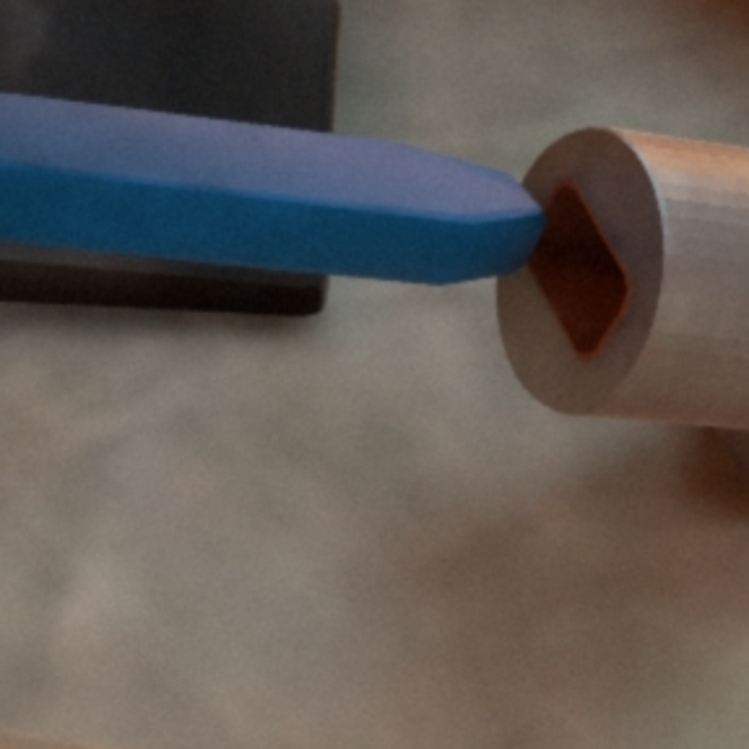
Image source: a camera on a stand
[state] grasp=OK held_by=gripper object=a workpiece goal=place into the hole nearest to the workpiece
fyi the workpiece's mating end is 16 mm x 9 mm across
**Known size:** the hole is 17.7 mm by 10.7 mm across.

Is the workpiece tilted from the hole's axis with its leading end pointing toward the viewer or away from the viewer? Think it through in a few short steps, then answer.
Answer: Leading end at (515, 224)
50 mm back along its center line: (121, 180)
If it were straight, that would be at (90, 171)
The difference has a component of 27.5 px toward the viewer
At about 4.45 px/mm, that's 27.5 / 4.45 = 6.2 mm
Its rear end leans asin(6.2 / 50) = 7° that way, so its leading end points away from the viewer
Answer: Away

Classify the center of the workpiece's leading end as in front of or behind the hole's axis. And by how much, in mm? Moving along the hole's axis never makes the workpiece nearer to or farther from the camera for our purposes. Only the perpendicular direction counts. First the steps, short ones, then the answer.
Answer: Leading end at (515, 224), hole at (575, 269)
Gap along the axis ≈ 2.1 mm
Pushed straight in, it lands at (532, 226)
Its miss has a component of 48.7 px away from the viewer
Scale that way ≈ 5.45 px/mm
Offset = 48.7 / 5.45 = 8.9 mm
Answer: 8.9 mm behind

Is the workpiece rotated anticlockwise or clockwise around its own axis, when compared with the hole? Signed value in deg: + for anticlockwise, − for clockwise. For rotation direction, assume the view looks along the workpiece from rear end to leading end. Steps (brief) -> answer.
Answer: Across its leading end, its midline runs from (497, 258) to (533, 190)
Matched to the hole, that would run from (495, 254) to (536, 193)
So it's rolled about 7° anticlockwise
Answer: 7

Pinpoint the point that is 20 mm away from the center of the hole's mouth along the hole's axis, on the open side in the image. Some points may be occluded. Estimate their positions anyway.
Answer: (413, 251)
